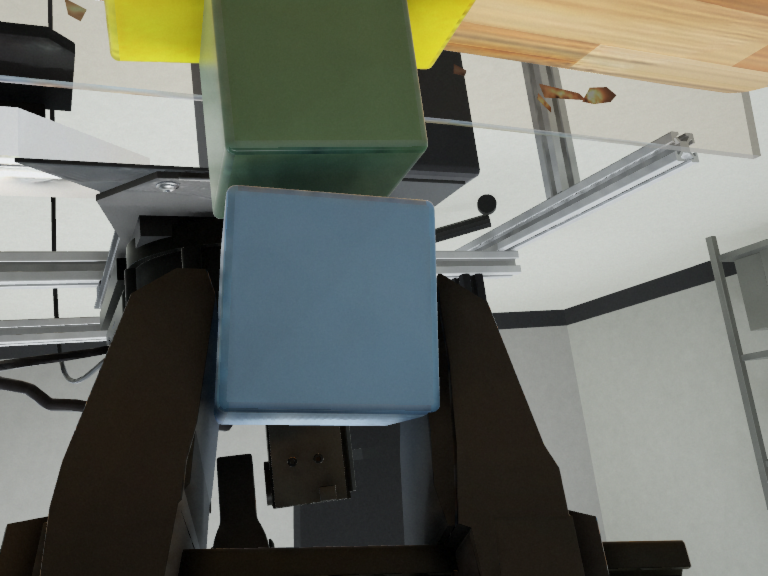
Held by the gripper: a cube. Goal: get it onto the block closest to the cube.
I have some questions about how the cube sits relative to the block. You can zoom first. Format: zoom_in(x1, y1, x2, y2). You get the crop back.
zoom_in(160, 30, 630, 500)
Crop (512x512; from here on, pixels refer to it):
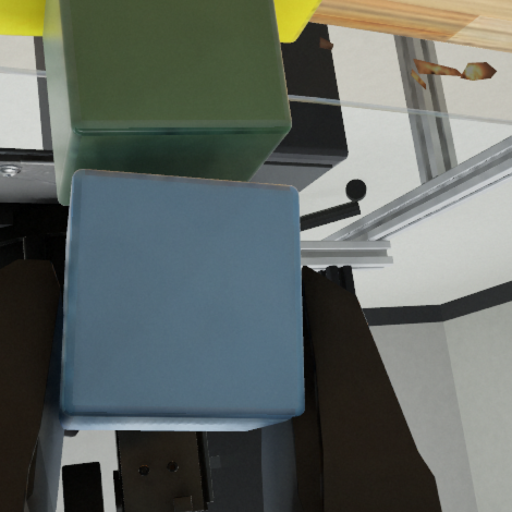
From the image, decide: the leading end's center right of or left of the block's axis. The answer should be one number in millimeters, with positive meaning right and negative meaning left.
+0.2
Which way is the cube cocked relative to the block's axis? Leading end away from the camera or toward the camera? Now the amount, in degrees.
1° away
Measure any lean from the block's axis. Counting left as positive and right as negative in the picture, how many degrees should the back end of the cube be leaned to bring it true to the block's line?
-7°
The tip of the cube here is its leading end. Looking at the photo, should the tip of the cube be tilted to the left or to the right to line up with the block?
To the left.
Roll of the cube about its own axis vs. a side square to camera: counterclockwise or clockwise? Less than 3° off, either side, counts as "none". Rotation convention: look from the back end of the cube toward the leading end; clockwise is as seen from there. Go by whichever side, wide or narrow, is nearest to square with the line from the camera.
clockwise
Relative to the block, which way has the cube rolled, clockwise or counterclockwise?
counterclockwise
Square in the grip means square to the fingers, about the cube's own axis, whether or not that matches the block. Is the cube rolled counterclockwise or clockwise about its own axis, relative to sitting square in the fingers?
clockwise
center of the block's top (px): (167, 172)
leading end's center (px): (173, 210)
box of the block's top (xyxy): [56, 129, 297, 208]
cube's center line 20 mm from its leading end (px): (171, 350)
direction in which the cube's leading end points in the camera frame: [0.00, -0.97, 0.24]
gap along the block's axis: 5.8 mm
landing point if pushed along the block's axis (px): (168, 171)
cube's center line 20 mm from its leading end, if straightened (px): (189, 349)
